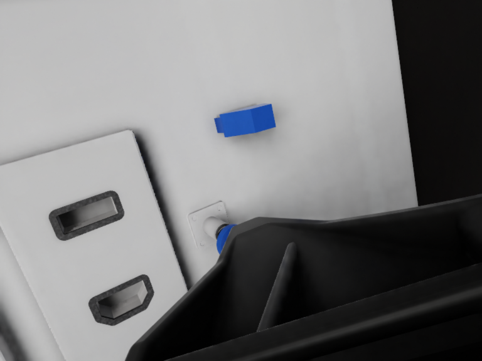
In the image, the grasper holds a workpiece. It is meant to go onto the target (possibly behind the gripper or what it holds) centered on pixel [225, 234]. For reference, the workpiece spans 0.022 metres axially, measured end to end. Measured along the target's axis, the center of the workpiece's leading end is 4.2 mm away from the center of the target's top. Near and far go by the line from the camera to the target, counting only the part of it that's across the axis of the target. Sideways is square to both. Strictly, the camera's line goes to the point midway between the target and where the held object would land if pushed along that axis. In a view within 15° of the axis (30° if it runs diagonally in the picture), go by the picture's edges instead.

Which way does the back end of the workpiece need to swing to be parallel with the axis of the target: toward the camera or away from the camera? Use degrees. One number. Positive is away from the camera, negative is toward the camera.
-3
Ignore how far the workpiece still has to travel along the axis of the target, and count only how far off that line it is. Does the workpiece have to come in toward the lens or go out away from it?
in
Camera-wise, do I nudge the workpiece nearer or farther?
nearer
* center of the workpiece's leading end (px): (231, 241)
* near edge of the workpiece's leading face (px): (218, 233)
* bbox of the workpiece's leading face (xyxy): [215, 223, 246, 259]
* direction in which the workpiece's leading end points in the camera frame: [-0.55, -0.04, 0.83]
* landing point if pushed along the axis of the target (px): (227, 238)
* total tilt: 7°
